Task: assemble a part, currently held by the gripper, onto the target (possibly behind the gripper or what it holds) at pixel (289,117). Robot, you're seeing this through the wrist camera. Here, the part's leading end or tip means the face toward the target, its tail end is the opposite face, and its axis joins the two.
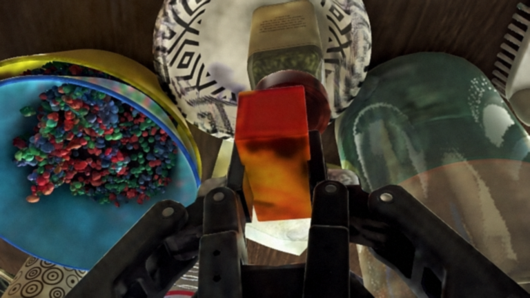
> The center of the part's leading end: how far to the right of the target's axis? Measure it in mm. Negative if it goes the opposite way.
-5.8

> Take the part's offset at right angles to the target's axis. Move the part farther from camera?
Yes

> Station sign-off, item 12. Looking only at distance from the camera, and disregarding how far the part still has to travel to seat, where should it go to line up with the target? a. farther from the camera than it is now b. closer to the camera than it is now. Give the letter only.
a

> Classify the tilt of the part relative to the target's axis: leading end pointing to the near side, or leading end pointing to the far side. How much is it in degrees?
5° to the near side

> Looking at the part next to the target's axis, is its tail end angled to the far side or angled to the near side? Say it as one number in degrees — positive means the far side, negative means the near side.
5

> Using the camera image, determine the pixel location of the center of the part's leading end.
(278, 135)

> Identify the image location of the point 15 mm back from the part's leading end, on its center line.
(279, 159)

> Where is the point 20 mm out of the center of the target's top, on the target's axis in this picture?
(290, 141)

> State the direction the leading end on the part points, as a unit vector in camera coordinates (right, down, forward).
[0.01, -0.73, 0.68]

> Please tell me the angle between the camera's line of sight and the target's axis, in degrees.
37
